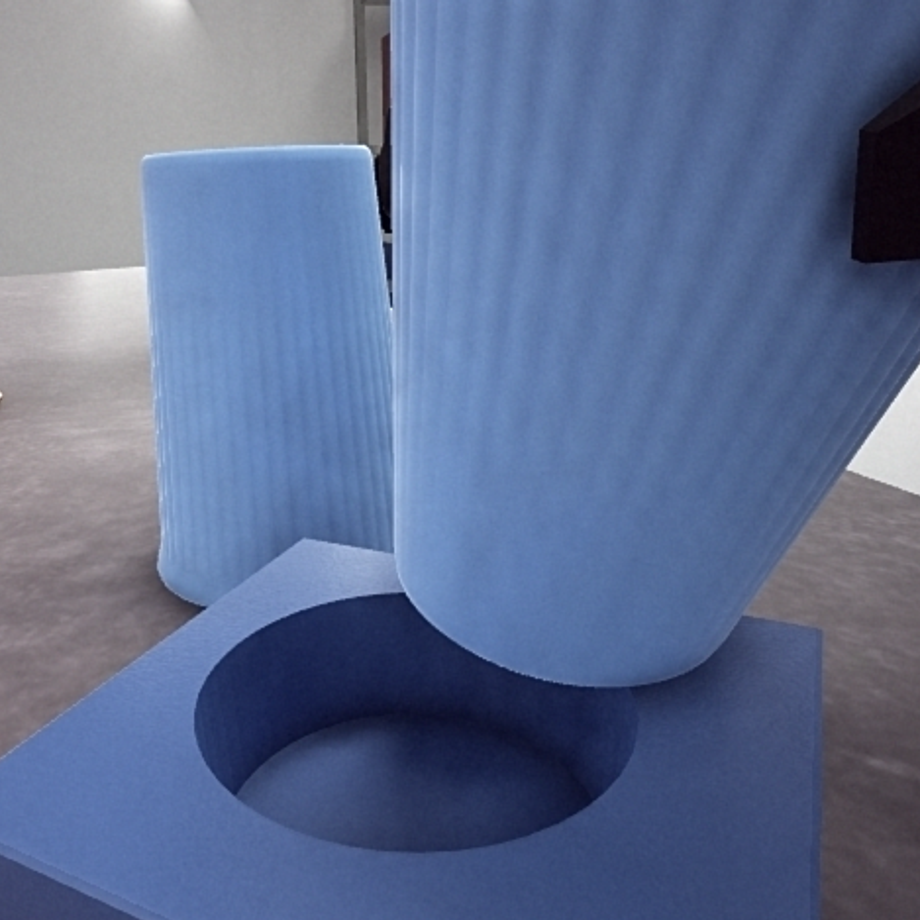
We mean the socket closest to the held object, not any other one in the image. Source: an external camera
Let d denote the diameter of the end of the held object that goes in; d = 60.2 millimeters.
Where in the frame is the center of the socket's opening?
(411, 691)

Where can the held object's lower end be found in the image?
(556, 575)

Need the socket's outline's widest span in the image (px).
444

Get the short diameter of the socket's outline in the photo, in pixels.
259

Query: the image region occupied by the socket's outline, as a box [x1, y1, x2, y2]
[194, 592, 637, 851]

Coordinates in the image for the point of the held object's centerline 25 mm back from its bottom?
(597, 438)

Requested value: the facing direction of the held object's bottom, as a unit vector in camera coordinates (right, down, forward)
[-0.07, 0.75, 0.65]

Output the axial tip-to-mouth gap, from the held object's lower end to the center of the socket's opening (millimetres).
6

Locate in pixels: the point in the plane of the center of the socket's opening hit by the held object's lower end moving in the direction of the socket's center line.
(553, 609)

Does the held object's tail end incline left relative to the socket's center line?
no

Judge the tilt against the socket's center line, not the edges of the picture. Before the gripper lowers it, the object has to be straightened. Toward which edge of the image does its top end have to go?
Left

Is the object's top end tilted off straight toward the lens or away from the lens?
Toward the lens, 10 degrees.

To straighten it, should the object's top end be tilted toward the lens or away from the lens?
Away from the lens, 10 degrees.

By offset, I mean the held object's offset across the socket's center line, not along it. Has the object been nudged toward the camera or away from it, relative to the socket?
Away from it

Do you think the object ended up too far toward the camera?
No
